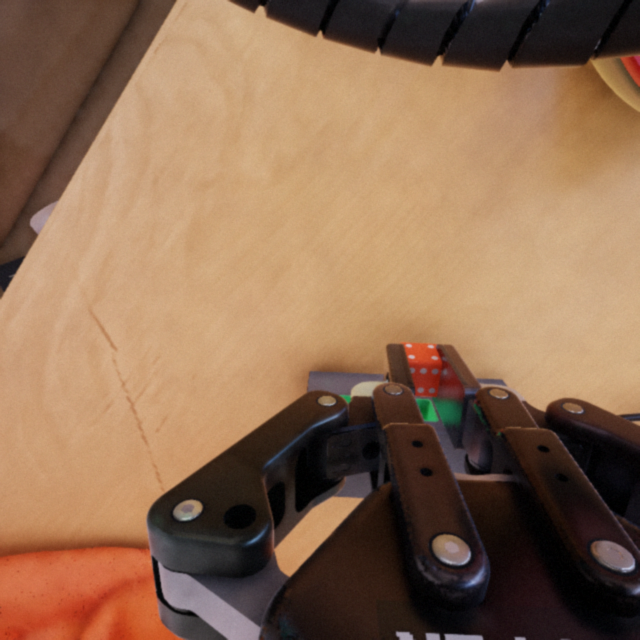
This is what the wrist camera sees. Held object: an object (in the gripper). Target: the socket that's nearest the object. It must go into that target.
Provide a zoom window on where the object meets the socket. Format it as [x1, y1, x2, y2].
[340, 330, 490, 480]
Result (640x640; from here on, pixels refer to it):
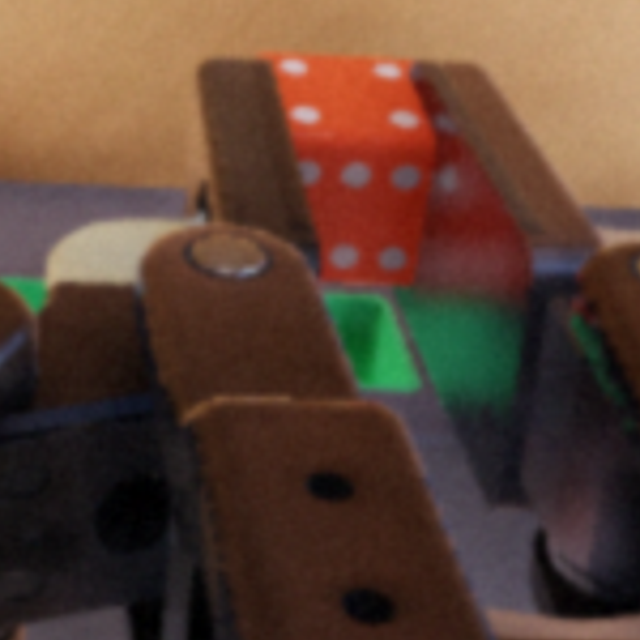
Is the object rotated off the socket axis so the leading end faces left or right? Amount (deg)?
1° left
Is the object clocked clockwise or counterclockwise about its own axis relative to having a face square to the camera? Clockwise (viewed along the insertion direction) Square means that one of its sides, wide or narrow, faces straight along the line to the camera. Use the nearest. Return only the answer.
Counterclockwise
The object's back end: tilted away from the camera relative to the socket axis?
No
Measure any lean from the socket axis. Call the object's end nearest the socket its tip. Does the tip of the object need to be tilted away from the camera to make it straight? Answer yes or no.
no
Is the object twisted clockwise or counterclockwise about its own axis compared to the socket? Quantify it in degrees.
1° clockwise
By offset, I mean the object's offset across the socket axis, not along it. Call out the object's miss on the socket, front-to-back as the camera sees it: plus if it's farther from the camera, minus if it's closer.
-5 mm
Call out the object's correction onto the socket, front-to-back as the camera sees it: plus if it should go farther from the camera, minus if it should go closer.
+5 mm
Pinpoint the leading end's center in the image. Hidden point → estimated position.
[327, 239]
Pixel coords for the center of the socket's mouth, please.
[311, 337]
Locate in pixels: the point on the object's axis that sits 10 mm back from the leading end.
[340, 144]
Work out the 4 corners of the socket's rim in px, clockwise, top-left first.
[217, 291], [380, 299], [414, 387], [237, 378]
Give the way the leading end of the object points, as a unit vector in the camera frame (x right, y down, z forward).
[-0.02, 0.90, 0.44]
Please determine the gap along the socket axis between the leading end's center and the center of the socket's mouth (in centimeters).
1.3
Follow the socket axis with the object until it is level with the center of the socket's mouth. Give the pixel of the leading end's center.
[313, 362]
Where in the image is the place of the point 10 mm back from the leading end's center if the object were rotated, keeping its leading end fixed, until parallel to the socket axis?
[338, 138]
